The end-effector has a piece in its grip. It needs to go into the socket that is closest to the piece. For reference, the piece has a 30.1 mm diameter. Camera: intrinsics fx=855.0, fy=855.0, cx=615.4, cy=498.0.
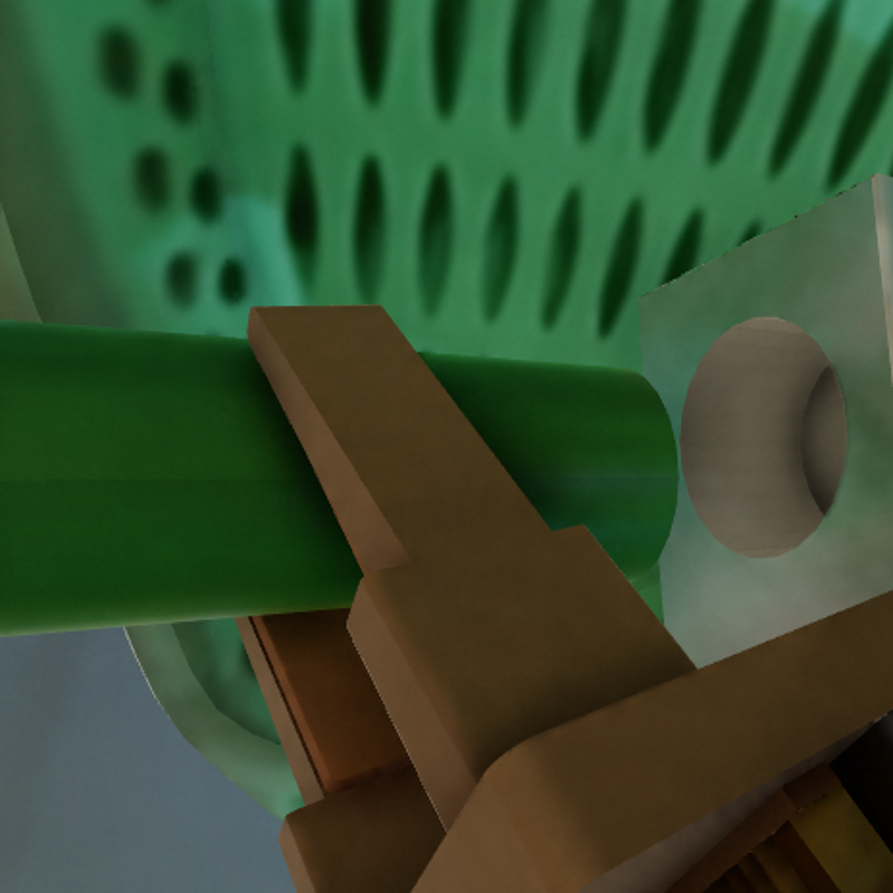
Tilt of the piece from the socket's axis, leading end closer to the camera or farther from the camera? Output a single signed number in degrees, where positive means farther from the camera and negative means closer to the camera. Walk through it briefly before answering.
Leading end at (613, 476)
50 mm back along its center line: (224, 477)
If it were straight, that would be at (226, 482)
The difference has a component of 1.5 px farther from the camera
At about 1.6 px/mm, that's 1.5 / 1.6 = 0.9 mm
Its back end leans asin(0.9 / 50) = 1° that way, so its leading end points closer to the camera
So: -1
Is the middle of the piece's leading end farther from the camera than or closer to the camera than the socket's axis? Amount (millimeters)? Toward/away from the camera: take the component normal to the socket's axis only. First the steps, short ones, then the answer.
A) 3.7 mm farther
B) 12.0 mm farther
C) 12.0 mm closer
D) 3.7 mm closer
Leading end at (613, 476), socket at (753, 438)
Gap along the axis ≈ 15.2 mm
Pushed straight in, it lands at (698, 475)
Its miss has a component of 54.9 px farther from the camera
Scale that way ≈ 4.58 px/mm
Offset = 54.9 / 4.58 = 12.0 mm
So: B
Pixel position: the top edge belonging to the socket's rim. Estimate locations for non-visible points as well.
(754, 317)
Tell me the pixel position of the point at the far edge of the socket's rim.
(679, 440)
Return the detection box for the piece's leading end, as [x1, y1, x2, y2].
[561, 367, 678, 584]
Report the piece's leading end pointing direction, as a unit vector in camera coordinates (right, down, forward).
[0.84, -0.02, 0.54]
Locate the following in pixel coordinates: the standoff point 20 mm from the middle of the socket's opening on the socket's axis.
(634, 436)
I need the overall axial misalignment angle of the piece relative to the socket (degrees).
1°
